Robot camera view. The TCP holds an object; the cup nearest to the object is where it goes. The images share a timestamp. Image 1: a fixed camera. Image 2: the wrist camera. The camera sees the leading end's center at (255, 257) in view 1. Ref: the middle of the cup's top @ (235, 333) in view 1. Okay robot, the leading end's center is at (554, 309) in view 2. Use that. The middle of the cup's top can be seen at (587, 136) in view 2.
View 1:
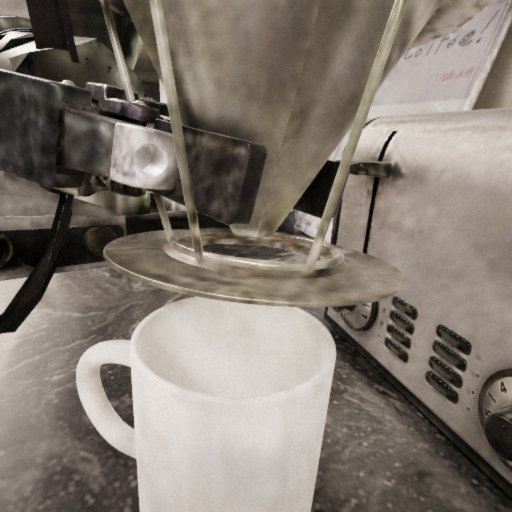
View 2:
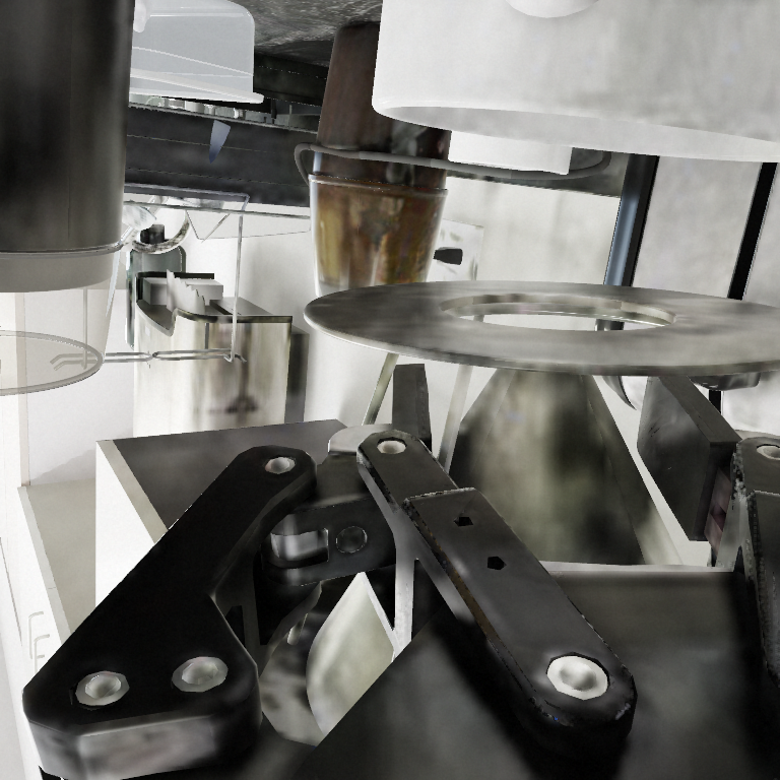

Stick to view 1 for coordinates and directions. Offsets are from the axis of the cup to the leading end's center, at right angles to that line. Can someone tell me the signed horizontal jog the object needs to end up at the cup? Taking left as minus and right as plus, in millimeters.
-5.9 mm

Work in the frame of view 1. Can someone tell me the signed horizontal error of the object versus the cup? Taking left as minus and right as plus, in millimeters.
+5.9 mm

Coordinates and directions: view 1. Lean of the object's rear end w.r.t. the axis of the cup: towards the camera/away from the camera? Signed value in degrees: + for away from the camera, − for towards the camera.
6

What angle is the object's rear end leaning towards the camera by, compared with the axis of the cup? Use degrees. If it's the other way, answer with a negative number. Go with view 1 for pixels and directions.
-6

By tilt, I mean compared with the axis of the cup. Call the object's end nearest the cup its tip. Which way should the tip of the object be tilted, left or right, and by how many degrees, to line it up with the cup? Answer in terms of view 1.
Right, 2 degrees

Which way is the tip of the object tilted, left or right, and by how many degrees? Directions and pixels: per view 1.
Left, 2 degrees

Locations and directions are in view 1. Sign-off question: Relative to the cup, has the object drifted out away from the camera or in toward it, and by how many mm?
In toward the camera, 2.9 mm

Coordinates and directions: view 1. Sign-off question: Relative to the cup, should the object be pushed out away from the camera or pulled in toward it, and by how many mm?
Out away from the camera, 2.9 mm
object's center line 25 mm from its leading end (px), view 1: (262, 186)
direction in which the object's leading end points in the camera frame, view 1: [-0.10, 0.97, 0.21]
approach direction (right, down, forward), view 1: [-0.06, 0.95, 0.30]
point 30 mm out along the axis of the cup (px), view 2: (557, 301)
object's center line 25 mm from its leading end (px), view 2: (545, 427)
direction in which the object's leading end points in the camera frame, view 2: [0.02, -0.97, -0.26]
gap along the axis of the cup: 32.6 mm
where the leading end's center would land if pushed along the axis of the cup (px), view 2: (585, 139)
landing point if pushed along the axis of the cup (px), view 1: (250, 337)

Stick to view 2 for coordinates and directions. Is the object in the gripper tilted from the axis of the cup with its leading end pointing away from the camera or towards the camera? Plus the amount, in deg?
0 deg

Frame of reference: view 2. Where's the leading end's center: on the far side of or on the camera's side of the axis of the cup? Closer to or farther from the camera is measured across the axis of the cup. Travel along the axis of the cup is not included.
far side

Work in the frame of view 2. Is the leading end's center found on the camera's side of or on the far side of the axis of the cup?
far side
